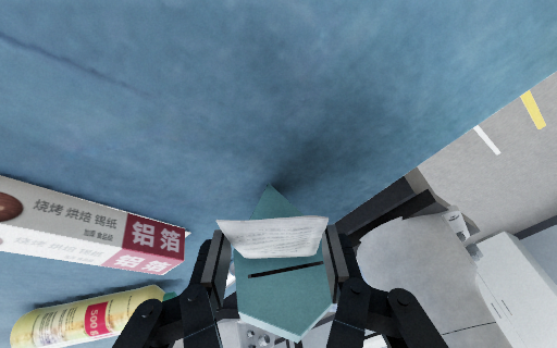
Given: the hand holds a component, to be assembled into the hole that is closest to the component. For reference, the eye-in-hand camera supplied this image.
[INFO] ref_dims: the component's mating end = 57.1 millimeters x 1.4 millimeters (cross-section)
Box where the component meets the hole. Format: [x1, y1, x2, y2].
[180, 120, 380, 320]
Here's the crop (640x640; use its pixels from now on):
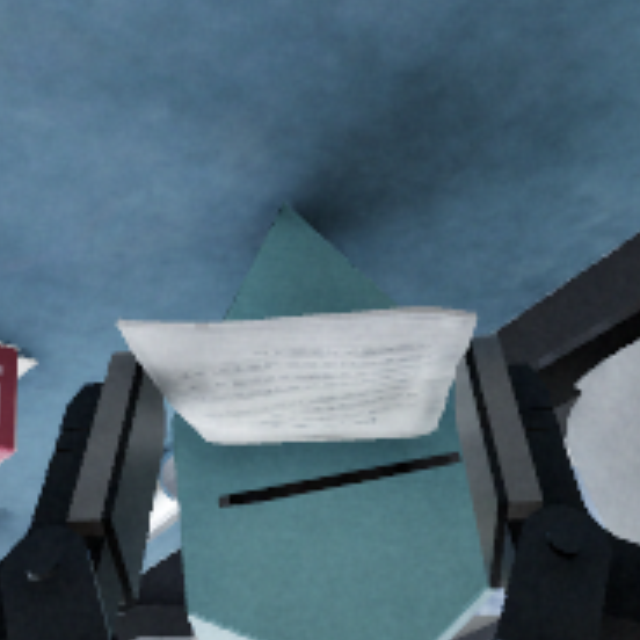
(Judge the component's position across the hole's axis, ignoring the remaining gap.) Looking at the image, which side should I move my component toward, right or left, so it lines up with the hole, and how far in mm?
Right, 6.0 mm
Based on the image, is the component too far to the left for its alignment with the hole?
Yes
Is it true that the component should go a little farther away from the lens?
No
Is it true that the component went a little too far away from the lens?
Yes
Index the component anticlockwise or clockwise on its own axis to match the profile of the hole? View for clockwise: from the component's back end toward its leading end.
Anticlockwise
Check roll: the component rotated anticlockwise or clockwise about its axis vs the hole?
Clockwise
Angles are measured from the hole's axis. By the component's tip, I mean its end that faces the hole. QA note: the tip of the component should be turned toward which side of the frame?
Left
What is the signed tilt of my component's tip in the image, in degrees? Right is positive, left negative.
2°
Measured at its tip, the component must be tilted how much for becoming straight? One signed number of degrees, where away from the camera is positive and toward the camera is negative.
-12°
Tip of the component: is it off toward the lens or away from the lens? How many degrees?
Away from the lens, 12°
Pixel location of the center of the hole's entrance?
(341, 480)
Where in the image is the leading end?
(320, 439)
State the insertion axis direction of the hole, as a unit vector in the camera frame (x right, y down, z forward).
[-0.01, 0.64, 0.77]
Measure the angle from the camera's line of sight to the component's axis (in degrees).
11
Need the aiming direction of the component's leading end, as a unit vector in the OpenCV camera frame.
[0.05, 0.46, 0.89]
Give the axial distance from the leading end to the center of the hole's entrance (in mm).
13.2
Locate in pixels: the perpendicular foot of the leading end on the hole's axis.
(343, 460)
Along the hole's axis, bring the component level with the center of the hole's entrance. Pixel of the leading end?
(320, 458)
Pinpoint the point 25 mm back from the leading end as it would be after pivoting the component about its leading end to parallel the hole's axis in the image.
(321, 395)
